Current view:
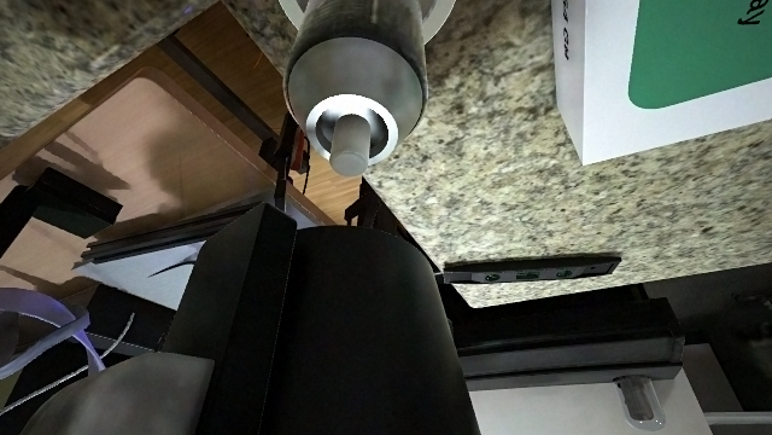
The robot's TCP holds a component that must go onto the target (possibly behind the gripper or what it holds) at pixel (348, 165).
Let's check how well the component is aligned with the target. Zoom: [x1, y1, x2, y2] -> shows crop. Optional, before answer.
[90, 5, 520, 435]
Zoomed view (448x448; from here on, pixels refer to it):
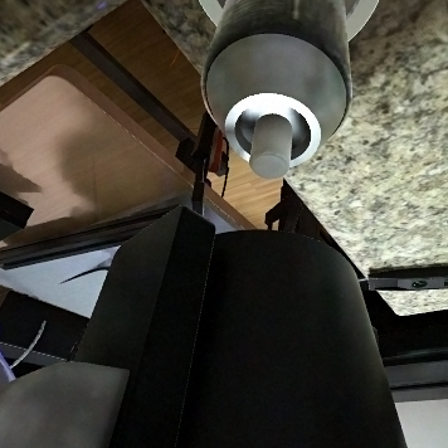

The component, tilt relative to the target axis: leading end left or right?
left

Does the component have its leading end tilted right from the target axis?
no

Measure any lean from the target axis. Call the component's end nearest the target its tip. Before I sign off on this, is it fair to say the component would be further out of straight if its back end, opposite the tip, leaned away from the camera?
No

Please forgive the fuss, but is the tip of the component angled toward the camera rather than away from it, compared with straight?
No

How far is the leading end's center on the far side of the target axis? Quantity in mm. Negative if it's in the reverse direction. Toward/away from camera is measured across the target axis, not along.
6.2

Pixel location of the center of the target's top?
(269, 167)

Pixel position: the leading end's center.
(253, 305)

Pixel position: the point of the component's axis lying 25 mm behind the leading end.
(257, 416)

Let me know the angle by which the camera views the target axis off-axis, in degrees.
46°

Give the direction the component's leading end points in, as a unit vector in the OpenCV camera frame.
[-0.14, -0.68, 0.72]

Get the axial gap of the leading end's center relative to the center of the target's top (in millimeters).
39.9 mm

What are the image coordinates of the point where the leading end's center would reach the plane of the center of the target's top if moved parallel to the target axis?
(268, 181)

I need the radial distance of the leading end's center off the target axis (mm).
6.2 mm
